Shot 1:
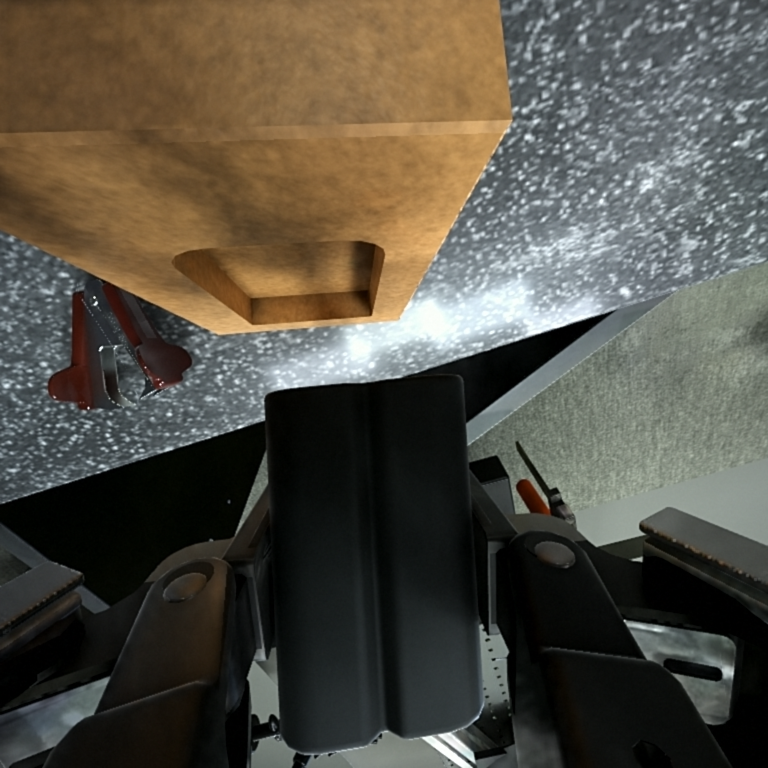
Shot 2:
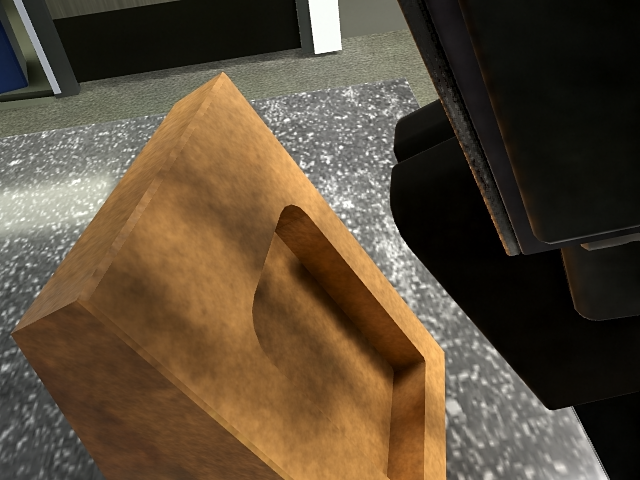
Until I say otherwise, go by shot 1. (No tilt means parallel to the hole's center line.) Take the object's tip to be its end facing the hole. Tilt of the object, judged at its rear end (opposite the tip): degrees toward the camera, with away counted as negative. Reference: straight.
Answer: 4°
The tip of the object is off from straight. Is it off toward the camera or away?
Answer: away
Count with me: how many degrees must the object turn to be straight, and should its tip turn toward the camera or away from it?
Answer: 4 degrees, toward the camera.
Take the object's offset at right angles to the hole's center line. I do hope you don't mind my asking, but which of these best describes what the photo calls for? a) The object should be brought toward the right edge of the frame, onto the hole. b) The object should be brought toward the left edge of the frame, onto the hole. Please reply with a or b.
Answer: b
